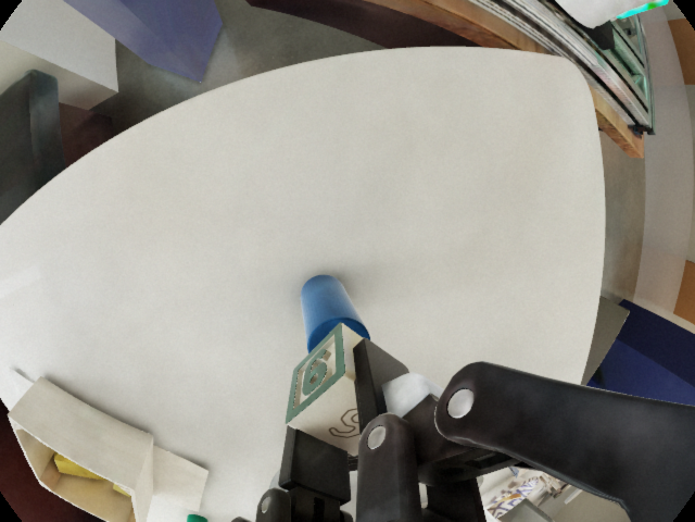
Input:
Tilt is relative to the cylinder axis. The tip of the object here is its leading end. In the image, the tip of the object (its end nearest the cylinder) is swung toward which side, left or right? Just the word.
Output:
right

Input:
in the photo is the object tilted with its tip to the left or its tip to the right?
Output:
right

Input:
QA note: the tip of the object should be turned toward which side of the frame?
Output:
Left
